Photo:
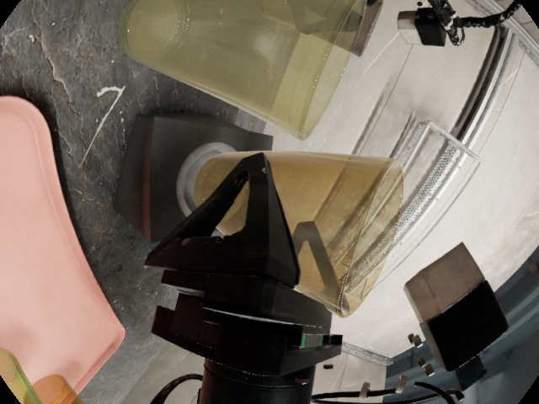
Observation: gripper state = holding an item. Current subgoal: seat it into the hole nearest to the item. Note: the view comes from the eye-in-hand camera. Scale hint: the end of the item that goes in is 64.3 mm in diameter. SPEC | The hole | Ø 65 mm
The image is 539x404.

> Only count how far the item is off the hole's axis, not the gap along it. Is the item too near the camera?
No

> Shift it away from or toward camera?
Toward

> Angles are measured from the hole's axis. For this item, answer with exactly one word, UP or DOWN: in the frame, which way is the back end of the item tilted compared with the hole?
DOWN

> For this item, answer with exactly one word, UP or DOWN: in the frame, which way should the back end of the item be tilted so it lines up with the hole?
UP
